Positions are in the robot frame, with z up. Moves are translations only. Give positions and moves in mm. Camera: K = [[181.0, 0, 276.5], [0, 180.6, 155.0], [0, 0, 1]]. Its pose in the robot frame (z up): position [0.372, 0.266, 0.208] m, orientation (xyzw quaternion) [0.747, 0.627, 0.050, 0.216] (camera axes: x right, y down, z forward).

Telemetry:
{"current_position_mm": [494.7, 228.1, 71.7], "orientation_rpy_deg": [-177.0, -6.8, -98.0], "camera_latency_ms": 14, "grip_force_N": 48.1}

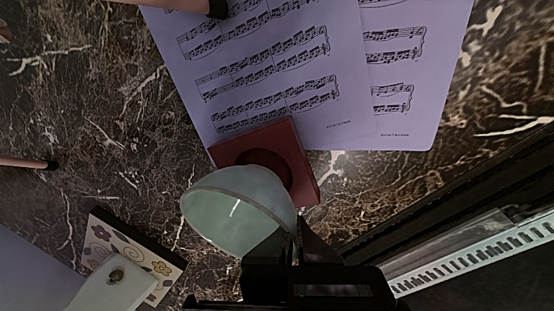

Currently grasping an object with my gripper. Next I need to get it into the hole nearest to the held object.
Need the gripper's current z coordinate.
71.7 mm
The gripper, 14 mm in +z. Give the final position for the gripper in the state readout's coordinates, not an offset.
[494.7, 228.1, 85.7]
